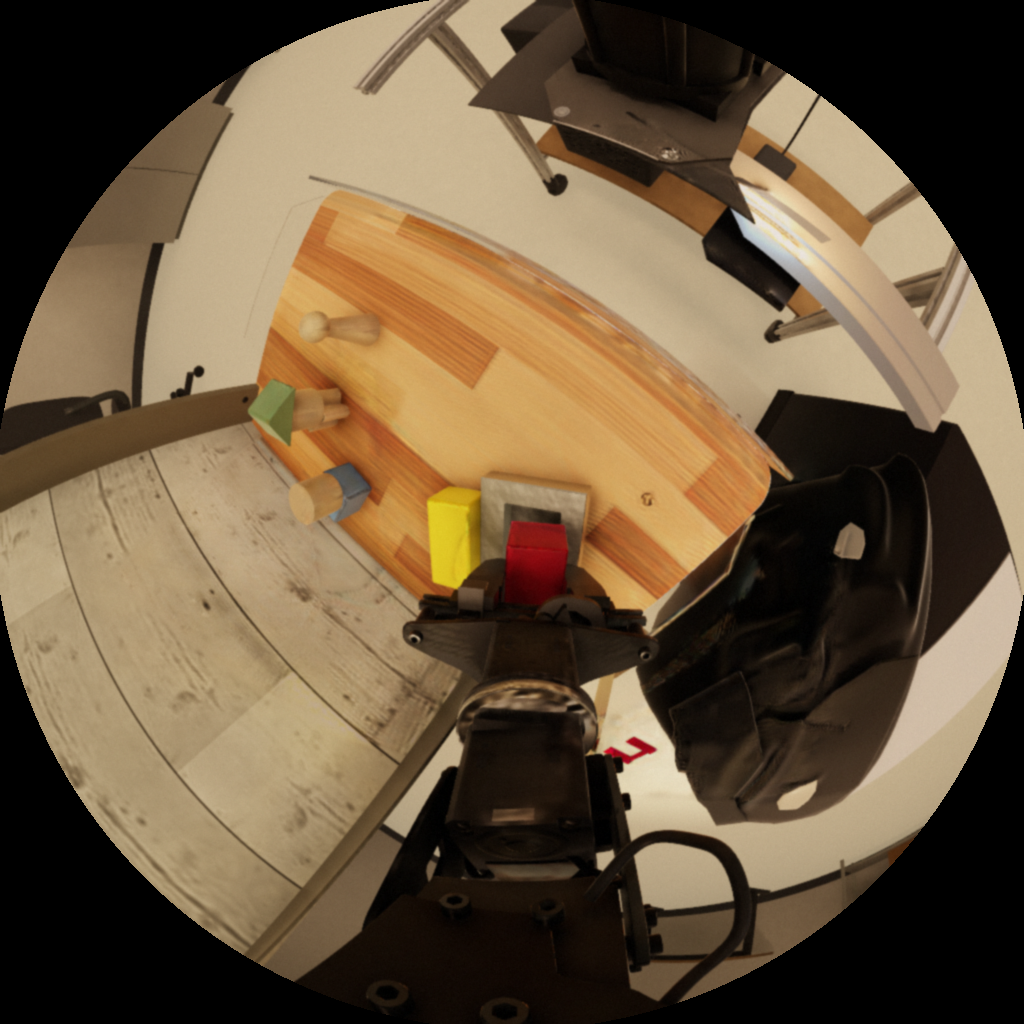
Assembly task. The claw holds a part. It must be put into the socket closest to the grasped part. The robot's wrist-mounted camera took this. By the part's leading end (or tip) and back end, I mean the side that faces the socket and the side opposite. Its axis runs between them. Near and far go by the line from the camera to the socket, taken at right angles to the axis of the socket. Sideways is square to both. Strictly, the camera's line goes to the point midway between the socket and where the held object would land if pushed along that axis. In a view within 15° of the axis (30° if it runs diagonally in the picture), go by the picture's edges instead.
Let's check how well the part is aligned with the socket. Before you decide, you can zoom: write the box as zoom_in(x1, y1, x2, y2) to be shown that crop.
zoom_in(420, 460, 640, 680)
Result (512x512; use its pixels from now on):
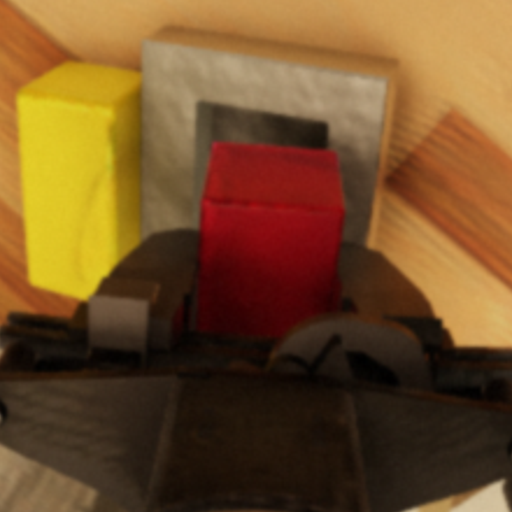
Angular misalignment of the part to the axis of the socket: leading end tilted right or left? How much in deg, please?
Left, 14.4°
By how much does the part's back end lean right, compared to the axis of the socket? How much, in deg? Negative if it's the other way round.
+14.4
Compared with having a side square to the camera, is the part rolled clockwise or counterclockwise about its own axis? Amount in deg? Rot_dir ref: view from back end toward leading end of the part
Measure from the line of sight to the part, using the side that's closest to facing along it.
Clockwise, 2.2°
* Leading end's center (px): (265, 257)
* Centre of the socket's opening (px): (253, 229)
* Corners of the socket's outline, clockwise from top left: (196, 99), (329, 122), (304, 345), (188, 317)
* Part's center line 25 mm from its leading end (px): (262, 316)
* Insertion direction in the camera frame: [0.35, -0.34, 0.87]
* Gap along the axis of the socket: 9.5 mm
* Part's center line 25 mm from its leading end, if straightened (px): (231, 311)
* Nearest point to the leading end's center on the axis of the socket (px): (241, 247)
